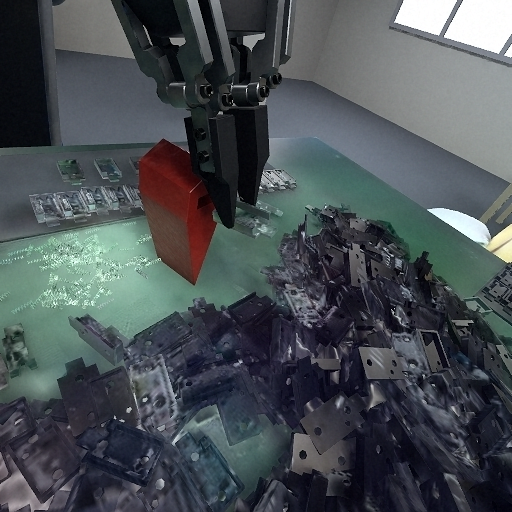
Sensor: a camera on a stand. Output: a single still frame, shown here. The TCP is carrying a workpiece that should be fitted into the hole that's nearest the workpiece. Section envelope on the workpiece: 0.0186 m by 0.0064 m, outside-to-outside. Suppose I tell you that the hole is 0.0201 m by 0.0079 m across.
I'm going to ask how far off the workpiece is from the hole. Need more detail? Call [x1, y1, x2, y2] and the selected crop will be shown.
[170, 160, 300, 290]
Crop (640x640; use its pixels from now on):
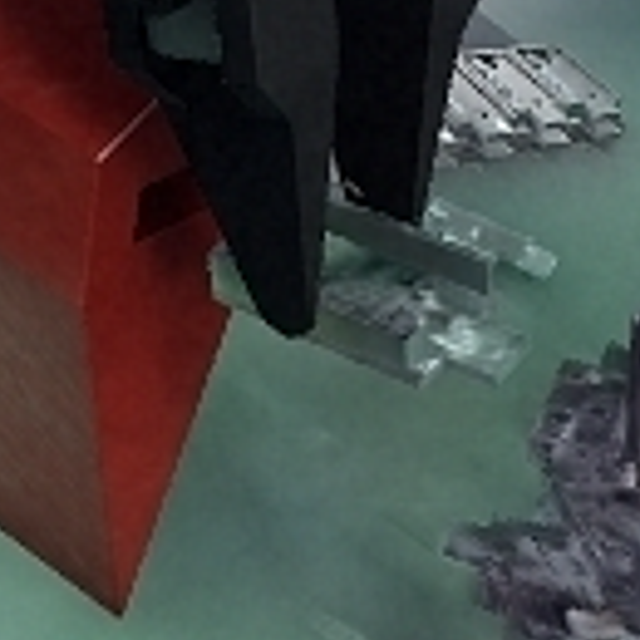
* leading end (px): (255, 238)
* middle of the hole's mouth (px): (192, 190)
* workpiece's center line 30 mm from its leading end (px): (458, 322)
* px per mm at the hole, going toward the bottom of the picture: 8.1

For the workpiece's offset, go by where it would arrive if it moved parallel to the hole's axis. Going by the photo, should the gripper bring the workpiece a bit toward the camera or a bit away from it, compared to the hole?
A bit toward the camera, 4 mm.

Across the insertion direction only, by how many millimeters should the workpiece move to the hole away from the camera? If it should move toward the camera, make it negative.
-4 mm

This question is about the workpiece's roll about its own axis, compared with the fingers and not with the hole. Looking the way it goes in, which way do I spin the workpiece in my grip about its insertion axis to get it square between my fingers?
Clockwise

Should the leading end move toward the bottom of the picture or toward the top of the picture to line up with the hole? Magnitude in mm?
up, 1 mm

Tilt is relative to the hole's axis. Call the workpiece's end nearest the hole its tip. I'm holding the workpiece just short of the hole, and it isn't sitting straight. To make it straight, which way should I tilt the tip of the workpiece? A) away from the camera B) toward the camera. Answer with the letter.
B

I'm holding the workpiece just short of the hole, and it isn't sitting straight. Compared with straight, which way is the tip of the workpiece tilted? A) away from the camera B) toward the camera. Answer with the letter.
A

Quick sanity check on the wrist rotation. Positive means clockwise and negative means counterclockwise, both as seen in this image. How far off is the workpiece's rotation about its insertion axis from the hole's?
-10°

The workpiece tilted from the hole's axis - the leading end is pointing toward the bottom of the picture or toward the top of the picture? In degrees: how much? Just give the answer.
down, 8°
